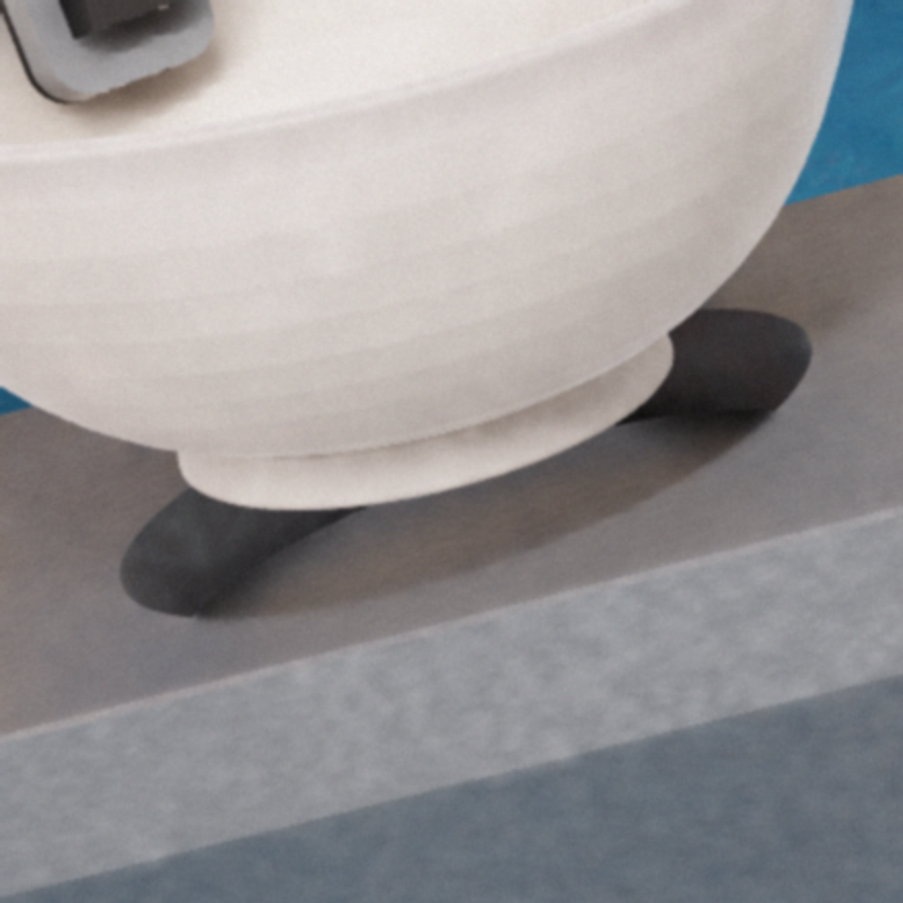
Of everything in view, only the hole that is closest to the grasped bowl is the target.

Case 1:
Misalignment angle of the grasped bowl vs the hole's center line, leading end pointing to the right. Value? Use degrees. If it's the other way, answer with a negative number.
-5

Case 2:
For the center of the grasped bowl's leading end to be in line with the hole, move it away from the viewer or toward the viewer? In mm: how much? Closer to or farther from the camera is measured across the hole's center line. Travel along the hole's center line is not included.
6.1 mm toward

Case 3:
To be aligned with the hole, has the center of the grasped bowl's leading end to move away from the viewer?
No

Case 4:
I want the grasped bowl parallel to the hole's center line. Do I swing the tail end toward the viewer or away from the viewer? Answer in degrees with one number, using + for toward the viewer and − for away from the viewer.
-3

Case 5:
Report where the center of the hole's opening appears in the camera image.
(467, 456)

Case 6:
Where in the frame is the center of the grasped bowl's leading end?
(428, 409)

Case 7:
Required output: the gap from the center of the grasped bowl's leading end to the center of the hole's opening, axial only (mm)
4.9

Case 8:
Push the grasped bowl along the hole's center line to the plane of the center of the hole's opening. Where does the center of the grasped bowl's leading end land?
(442, 449)

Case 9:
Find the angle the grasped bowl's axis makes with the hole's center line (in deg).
6
